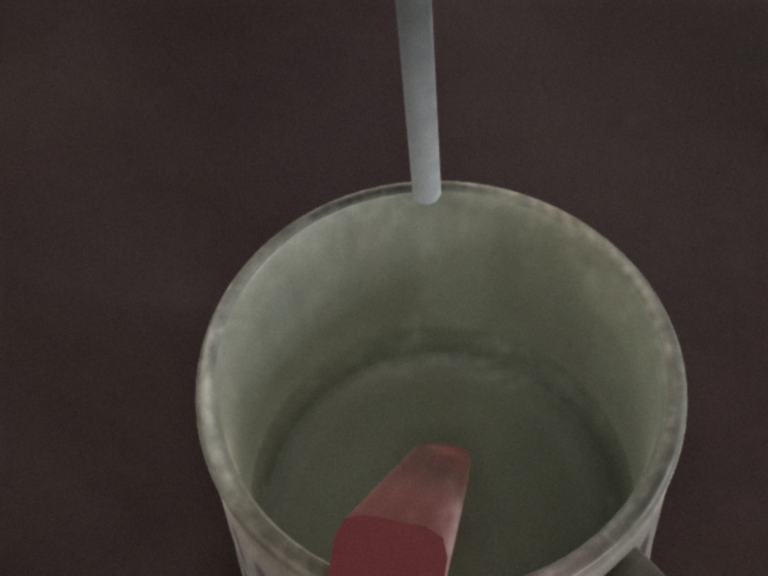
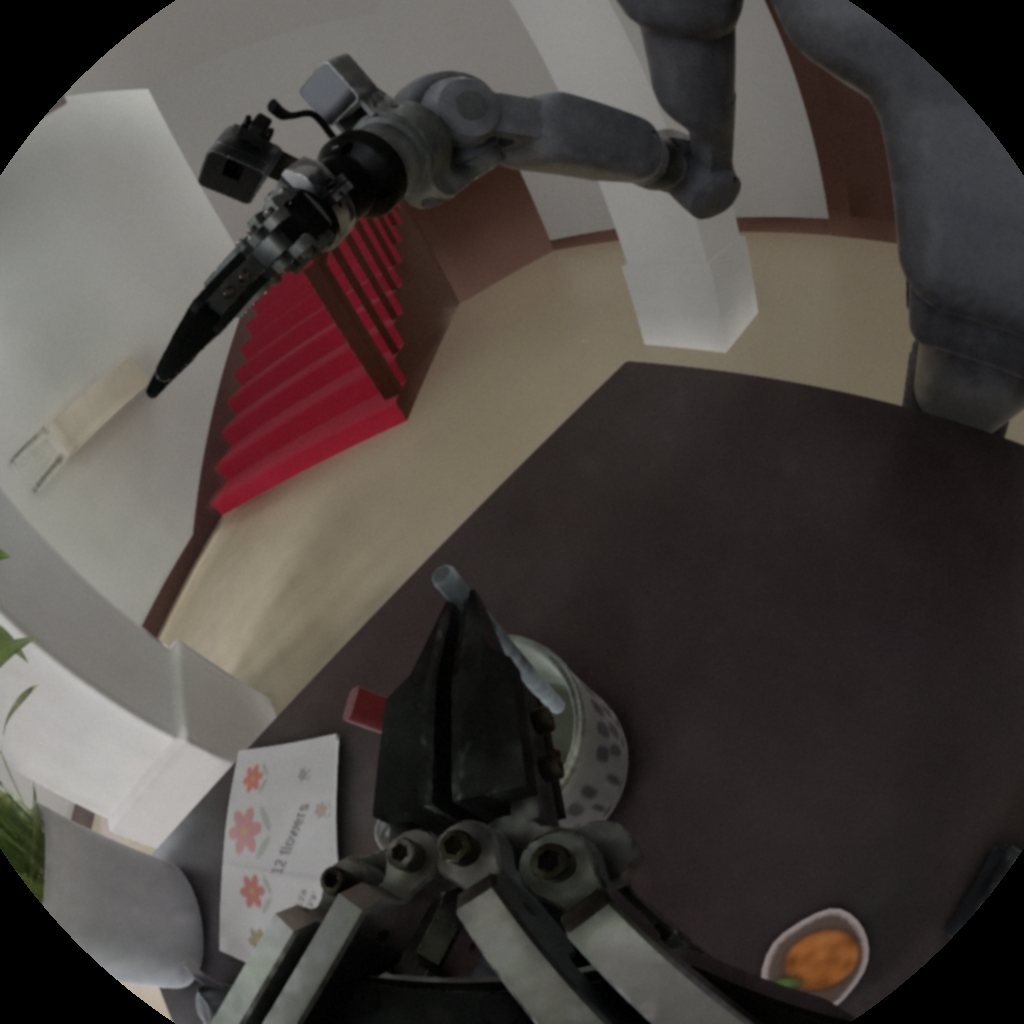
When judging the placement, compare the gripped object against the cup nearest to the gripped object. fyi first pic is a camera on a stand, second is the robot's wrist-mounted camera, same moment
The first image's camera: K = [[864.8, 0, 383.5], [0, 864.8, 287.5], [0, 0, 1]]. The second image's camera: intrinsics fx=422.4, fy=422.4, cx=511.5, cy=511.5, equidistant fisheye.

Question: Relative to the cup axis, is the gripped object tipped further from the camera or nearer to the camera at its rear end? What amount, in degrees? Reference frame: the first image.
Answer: 1° nearer
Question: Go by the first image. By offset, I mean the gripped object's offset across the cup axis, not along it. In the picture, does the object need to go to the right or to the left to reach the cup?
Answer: It needs to go to the right.
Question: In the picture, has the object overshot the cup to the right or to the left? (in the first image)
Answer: It has overshot to the left.
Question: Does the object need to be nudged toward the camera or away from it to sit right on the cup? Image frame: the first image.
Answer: Toward it
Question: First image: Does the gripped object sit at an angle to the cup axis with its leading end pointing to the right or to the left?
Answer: Right
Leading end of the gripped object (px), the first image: [426, 195]
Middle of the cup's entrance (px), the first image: [437, 360]
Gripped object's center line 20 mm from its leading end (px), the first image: [422, 131]
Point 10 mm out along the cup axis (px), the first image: [436, 333]
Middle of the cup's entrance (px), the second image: [474, 728]
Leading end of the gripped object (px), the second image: [558, 707]
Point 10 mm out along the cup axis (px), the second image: [463, 721]
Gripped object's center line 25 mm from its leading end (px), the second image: [536, 683]
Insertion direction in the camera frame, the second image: [0.38, 0.68, 0.63]
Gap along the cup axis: 4.4 mm
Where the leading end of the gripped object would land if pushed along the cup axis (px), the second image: [561, 710]
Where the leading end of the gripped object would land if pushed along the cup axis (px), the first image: [427, 207]
